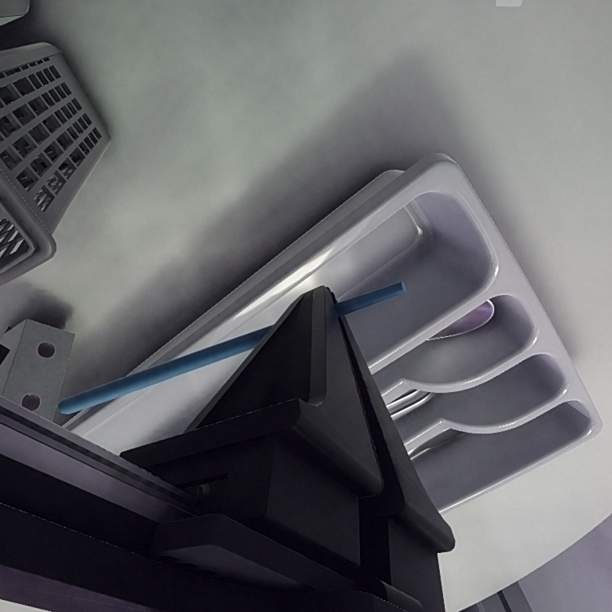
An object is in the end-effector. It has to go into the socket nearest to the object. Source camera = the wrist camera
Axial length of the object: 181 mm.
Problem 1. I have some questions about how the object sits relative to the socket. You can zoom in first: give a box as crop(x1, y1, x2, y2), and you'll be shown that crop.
crop(0, 350, 130, 480)
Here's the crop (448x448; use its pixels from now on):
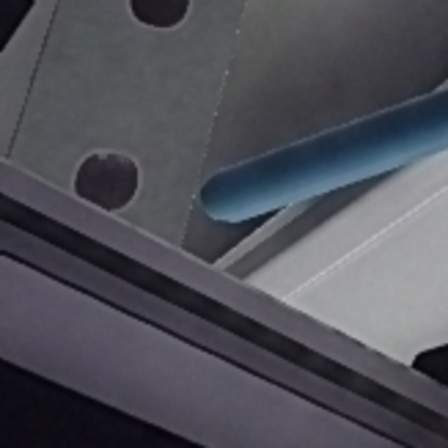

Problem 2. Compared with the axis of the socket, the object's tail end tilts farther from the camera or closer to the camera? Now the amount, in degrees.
Farther, 6°

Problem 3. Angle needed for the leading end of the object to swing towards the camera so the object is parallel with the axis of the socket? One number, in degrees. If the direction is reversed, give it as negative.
-6

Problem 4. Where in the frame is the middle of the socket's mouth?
[107, 181]

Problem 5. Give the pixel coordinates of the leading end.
[225, 197]

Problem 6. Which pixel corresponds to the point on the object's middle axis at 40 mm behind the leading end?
[395, 136]

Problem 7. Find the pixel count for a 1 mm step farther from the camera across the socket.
7.1

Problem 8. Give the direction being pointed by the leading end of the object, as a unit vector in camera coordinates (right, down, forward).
[-0.82, 0.31, 0.48]

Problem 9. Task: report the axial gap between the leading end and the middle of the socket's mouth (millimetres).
36 mm

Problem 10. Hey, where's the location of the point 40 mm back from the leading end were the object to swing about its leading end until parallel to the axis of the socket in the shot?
[367, 147]

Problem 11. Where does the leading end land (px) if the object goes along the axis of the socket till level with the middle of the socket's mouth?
[122, 233]
